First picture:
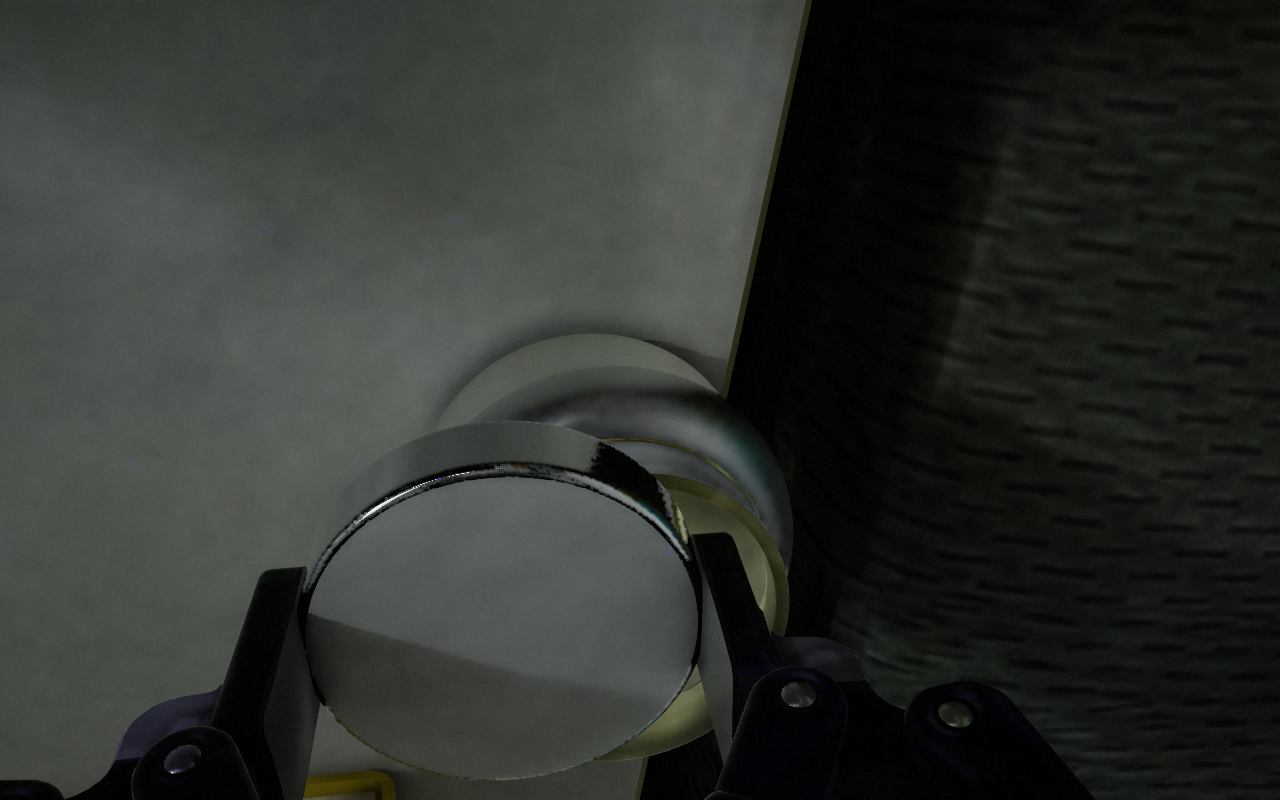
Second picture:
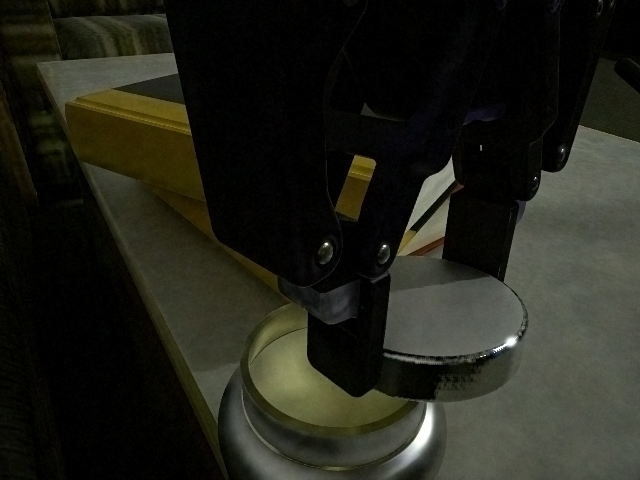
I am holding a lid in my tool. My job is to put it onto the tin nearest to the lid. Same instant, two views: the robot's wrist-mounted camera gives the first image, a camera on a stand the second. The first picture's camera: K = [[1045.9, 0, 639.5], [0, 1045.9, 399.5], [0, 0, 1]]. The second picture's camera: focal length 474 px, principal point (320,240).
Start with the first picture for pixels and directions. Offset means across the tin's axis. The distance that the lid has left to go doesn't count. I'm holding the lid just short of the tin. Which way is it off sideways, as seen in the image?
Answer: Left.

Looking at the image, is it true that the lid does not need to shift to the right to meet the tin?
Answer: No

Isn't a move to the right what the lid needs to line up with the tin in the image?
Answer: Yes

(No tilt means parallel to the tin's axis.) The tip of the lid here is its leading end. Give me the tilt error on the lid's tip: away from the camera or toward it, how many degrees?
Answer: Toward the camera, 6°

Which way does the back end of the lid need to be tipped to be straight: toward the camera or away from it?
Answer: The back end needs to be tipped toward the camera.

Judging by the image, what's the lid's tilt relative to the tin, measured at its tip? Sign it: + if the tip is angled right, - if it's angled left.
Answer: 5°

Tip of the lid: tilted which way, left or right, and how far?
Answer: 5° to the right

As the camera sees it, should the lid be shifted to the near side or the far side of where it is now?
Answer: the far side

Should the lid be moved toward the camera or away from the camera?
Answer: away from the camera
